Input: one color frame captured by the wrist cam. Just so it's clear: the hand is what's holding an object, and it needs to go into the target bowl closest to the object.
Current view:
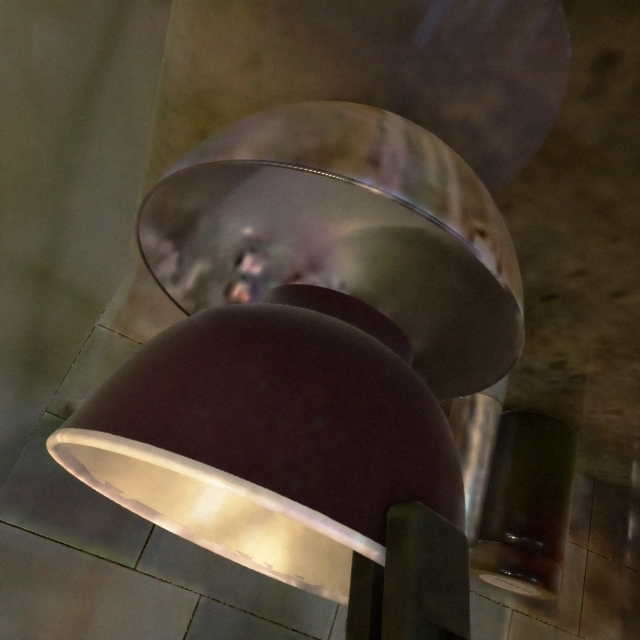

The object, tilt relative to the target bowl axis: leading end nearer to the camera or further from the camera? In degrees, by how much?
1.3 degrees further
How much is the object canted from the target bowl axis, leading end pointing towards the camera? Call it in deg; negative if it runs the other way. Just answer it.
-1.3
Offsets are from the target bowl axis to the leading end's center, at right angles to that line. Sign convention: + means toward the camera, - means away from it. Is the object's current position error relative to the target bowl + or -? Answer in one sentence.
The error is -.
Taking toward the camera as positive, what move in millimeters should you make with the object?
6.8 mm
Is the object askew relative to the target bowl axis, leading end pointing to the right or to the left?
Right
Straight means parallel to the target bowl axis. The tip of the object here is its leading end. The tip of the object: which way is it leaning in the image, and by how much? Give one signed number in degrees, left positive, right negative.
-3.0°
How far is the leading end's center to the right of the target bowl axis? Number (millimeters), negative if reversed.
+7.1
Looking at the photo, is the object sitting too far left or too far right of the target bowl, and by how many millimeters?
Too far right, 7.1 mm
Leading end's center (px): x=334, y=335
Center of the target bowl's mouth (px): x=319, y=310
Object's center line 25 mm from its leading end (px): x=305, y=403
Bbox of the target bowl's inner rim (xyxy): [138, 167, 518, 400]
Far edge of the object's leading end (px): x=321, y=366
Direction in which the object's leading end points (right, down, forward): [0.35, -0.80, 0.48]
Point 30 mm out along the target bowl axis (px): x=287, y=396
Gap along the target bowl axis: 2.9 mm
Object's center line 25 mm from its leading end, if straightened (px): x=309, y=405
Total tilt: 3.3 degrees
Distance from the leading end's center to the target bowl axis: 9.8 mm
